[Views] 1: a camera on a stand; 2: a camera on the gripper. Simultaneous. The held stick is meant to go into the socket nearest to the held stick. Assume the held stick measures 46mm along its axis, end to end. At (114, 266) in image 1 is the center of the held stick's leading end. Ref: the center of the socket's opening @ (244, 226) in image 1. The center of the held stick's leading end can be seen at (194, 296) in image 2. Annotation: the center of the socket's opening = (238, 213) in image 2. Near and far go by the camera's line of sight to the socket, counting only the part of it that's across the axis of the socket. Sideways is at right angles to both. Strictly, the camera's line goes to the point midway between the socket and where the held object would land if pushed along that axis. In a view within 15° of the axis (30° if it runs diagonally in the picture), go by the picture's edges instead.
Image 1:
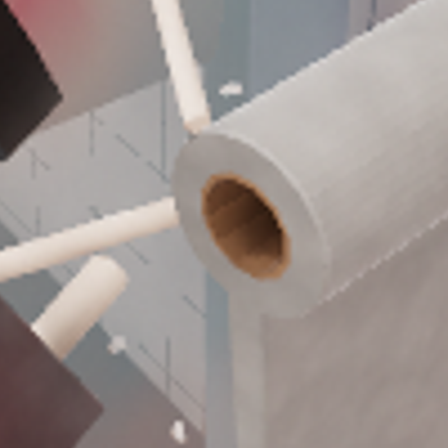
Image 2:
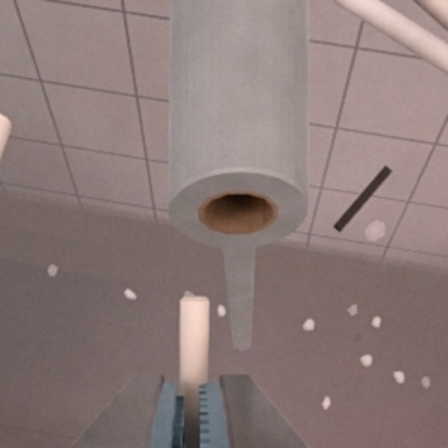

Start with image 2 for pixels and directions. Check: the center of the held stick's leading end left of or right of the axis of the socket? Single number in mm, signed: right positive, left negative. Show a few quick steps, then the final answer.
Leading end at (194, 296), socket at (238, 213)
Gap along the axis ≈ 11.1 mm
Pushed straight in, it lands at (195, 221)
Its miss has a component of 42.7 px left
Scale that way ≈ 7.04 px/mm
Offset = 42.7 / 7.04 = 6.1 mm
So: -6.1
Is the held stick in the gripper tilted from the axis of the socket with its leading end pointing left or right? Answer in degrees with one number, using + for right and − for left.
+1
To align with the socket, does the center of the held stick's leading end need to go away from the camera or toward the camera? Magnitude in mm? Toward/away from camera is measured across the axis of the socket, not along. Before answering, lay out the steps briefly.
Image 2: leading end at (194, 296), socket at (238, 213)
Image 1: leading end at (114, 266), socket at (244, 226)
Let g be the gap along the axis, d the offset away from image 2's camera, and s the offset to the right in image 2
s ≈ -6.1 mm
In image 2 it looks 10.5 mm out along the axis: 0.87 g + 0.49 d + 0.01 s = 10.5
In image 1 it looks -3.4 mm across the axis (down is positive): 0.64 d + 0.77 s = -3.4
Solving: g = 11.0 mm, d = 2.0 mm
So: Toward, 2.0 mm
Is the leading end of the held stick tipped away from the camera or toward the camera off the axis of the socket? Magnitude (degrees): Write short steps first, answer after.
If it were straight, the held stick would be seen about 66° from end-on
It's seen about 93° from end-on
Its rear end leans 93 - 66 = 27° away from the camera, so its leading end points toward the camera
So: Toward, 27 degrees
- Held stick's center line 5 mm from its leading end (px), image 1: (79, 305)
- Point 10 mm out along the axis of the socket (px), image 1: (168, 275)
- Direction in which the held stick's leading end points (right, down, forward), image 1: [0.67, -0.74, 0.11]
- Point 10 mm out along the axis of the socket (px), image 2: (237, 283)
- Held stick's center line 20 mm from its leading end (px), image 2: (193, 435)
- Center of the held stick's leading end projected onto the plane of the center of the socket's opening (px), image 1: (198, 214)
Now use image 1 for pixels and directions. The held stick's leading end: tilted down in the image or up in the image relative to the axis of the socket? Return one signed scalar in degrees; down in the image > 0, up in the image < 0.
-16
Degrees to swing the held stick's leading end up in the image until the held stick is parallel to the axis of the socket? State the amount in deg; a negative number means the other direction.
-16
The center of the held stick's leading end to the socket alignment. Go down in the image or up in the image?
Down
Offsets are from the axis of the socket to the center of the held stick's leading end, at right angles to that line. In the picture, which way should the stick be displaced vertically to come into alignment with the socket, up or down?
Down
